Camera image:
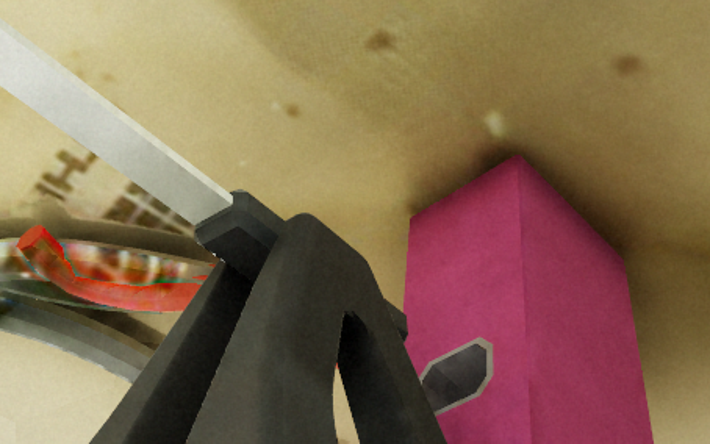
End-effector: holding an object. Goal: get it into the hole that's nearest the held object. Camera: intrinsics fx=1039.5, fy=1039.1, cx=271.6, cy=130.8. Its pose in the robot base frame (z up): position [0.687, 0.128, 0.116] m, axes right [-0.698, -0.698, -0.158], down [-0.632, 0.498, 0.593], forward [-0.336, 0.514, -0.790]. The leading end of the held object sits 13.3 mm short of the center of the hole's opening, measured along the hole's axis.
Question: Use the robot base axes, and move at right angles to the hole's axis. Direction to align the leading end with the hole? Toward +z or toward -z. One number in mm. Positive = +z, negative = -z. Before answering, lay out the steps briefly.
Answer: Move toward the bottom of the picture ≈ -2.1 mm, along [0.00, 0.79, 0.61]
Move away from the viewer ≈ 0.3 mm, along [0.00, 0.61, -0.79]
z: -2.1 × 0.61 + 0.3 × -0.79 = -1.5 mm
Answer: -1.5
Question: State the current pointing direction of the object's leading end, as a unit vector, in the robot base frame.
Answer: [-0.97, 0.10, -0.20]
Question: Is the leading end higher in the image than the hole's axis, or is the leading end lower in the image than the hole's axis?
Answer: Lower
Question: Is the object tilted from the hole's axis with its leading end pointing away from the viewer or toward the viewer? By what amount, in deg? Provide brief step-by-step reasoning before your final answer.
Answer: If it were straight, the object would be seen about 58° from end-on
It's seen about 46° from end-on
Its back end leans 58 - 46 = 12° toward the viewer, so its leading end points away from the viewer
Answer: Away, 12°
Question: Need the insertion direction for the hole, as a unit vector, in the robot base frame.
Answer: [-1.00, 0.00, 0.00]
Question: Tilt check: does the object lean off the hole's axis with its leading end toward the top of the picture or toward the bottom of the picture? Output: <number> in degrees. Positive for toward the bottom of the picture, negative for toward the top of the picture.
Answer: -3
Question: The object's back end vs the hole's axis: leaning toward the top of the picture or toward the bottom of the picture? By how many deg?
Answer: Down, 3°
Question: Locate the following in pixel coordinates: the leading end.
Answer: [387, 340]
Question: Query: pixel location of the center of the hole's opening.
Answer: [453, 378]
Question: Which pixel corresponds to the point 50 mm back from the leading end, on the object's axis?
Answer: [146, 161]
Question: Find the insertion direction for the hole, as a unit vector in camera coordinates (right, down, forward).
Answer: [0.70, 0.63, 0.34]
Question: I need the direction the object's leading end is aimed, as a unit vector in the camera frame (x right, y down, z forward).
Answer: [0.65, 0.54, 0.54]
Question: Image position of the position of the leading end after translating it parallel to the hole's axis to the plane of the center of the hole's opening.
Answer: [445, 389]
